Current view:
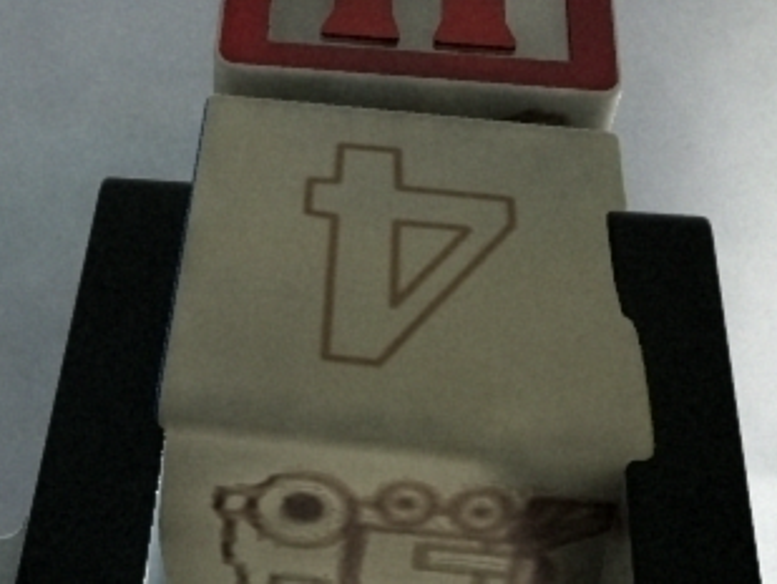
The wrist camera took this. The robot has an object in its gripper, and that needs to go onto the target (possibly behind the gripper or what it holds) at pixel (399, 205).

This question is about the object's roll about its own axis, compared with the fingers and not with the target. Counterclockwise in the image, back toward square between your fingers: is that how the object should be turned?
Yes
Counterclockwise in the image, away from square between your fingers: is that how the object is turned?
No
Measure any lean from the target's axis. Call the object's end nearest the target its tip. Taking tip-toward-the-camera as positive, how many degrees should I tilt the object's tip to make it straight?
8 degrees
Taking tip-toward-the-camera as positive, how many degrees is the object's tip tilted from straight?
-8 degrees
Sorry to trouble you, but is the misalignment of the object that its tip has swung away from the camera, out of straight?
Yes
